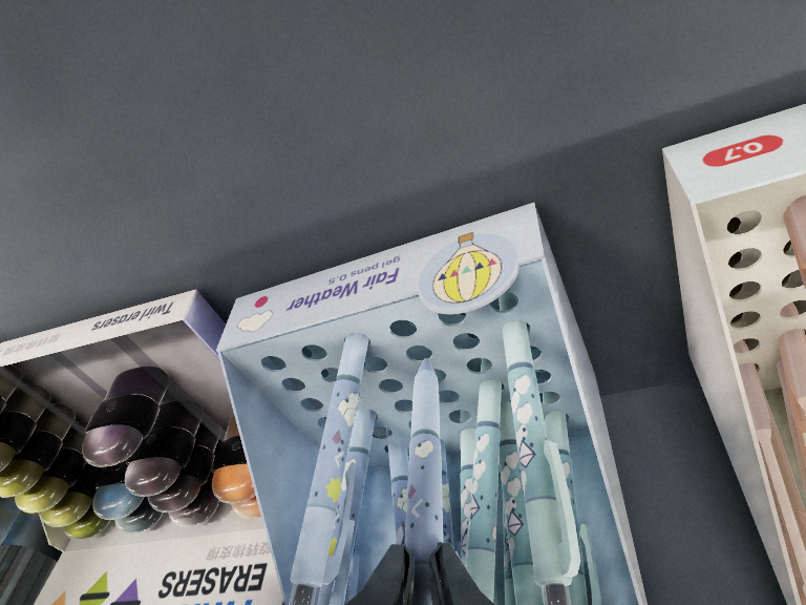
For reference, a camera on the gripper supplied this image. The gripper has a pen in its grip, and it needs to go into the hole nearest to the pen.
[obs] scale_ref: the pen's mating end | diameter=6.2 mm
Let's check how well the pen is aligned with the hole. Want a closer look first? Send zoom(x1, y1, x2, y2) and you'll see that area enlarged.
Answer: zoom(380, 310, 500, 430)
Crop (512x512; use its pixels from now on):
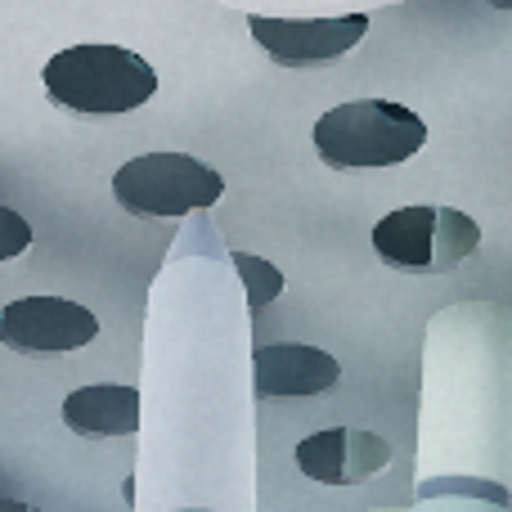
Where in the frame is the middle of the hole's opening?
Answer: (168, 188)
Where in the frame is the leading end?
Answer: (199, 215)
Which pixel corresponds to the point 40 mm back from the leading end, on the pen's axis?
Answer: (194, 477)
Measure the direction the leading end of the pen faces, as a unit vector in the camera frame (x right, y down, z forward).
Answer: [0.05, -0.48, 0.88]
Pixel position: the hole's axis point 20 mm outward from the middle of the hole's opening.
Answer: (163, 343)
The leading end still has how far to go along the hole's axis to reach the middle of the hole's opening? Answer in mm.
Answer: 5.8 mm
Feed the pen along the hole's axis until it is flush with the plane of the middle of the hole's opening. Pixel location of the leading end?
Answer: (199, 172)
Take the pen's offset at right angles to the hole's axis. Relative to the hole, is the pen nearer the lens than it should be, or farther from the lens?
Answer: Nearer
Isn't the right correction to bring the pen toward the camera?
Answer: No
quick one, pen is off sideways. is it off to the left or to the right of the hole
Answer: to the right
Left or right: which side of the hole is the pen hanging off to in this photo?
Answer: right
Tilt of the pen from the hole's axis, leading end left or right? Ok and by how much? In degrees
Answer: 0 degrees
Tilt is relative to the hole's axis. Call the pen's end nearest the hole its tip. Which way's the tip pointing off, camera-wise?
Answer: Away from the camera.
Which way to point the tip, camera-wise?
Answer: Toward the camera.
